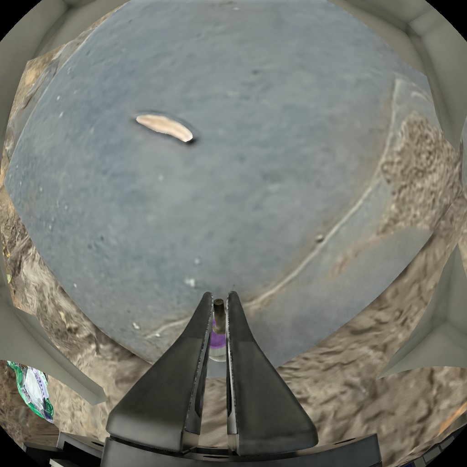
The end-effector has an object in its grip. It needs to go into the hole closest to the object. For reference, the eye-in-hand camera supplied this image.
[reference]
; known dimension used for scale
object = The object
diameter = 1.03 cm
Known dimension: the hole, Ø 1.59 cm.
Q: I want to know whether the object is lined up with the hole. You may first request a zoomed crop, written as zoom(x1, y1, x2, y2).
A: zoom(160, 260, 260, 360)
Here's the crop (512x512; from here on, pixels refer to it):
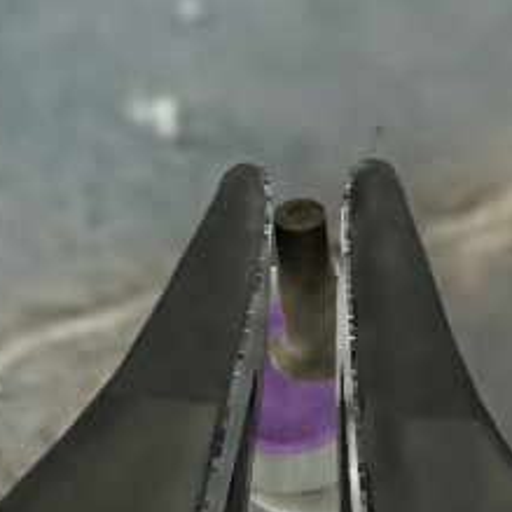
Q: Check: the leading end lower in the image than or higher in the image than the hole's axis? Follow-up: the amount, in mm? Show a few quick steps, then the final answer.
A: Leading end at (315, 359), hole at (285, 377)
Gap along the axis ≈ 2.4 mm
Pushed straight in, it lands at (317, 364)
Its miss has a component of 13.3 px toward the top of the picture
Scale that way ≈ 8.28 px/mm
Offset = 13.3 / 8.28 = 1.6 mm
Final answer: higher, 1.6 mm
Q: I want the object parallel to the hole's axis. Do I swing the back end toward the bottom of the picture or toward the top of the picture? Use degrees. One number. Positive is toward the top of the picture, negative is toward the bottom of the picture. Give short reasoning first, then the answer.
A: Leading end at (315, 359)
20 mm back along its center line: (301, 227)
If it were straight, that would be at (296, 311)
The difference has a component of 92.6 px toward the top of the picture
At about 9.49 px/mm, that's 92.6 / 9.49 = 9.8 mm
Its back end leans asin(9.8 / 20) = 29° that way, so its leading end points toward the bottom of the picture
Final answer: -29
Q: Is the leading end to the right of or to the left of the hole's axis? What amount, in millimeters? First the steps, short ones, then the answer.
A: Leading end at (315, 359), hole at (285, 377)
Gap along the axis ≈ 2.4 mm
Pushed straight in, it lands at (317, 364)
Its miss has a component of 32.1 px to the right
Scale that way ≈ 8.77 px/mm
Offset = 32.1 / 8.77 = 3.7 mm
Final answer: right, 3.7 mm
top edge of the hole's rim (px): (287, 312)
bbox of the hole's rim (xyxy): [216, 312, 354, 444]
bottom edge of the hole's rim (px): (282, 444)
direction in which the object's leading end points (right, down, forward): [0.04, 0.94, 0.35]
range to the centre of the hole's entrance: 12.6 cm
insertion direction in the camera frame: [0.04, 0.64, 0.76]
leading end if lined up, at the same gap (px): (282, 373)
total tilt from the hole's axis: 29 deg
